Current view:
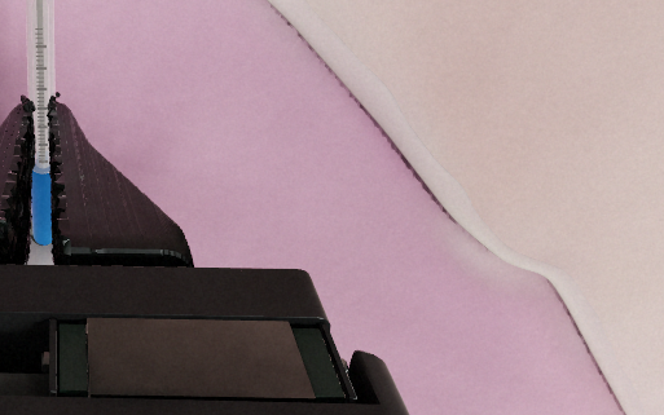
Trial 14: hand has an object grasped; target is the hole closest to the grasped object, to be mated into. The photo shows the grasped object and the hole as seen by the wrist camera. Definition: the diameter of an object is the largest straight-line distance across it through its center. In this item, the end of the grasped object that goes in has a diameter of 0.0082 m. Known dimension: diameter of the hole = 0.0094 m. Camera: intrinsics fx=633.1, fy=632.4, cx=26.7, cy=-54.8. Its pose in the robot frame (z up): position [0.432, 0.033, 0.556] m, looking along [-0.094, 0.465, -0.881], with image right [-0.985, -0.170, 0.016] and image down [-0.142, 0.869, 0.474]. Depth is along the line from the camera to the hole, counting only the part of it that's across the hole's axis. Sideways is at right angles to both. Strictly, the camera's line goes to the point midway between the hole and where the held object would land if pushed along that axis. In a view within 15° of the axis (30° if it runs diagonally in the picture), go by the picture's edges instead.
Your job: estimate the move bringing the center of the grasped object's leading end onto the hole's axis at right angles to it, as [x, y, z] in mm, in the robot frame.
[0.3, -0.4, -1.5]

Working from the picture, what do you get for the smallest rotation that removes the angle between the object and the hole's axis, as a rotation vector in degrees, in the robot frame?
[-9, -3, -11]

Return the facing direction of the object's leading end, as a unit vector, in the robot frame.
[-0.20, 0.97, -0.12]

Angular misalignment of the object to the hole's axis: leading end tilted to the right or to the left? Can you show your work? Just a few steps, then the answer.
Leading end at (44, 235)
50 mm back along its center line: (42, 143)
If it were straight, that would be at (76, 169)
The difference has a component of 42.3 px to the left
At about 3.46 px/mm, that's 42.3 / 3.46 = 12.2 mm
Its tail end leans asin(12.2 / 50) = 14° that way, so its leading end points to the right
So: right

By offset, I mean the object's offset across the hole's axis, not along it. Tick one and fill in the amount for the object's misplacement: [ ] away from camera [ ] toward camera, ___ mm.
Toward camera, 1.3 mm

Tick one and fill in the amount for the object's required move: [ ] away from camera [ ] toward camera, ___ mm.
Away from camera, 1.3 mm

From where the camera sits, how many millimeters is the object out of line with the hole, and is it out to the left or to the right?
1.0 mm, to the right

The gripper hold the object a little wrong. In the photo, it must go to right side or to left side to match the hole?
Left side

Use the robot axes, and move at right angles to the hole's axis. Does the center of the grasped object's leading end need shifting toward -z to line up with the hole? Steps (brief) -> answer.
Move to the right ≈ -1.0 mm, along [-0.91, 0.12, 0.40]
Move further from the camera ≈ 1.3 mm, along [-0.42, -0.25, -0.87]
z: -1.0 × 0.4 + 1.3 × -0.87 = -1.5 mm
So: yes

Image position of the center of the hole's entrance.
(42, 232)

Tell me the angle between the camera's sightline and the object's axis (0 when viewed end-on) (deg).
30°

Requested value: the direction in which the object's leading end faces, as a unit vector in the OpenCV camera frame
[0.03, 0.82, 0.58]

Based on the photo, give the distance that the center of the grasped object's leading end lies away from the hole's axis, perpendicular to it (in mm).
1.6 mm
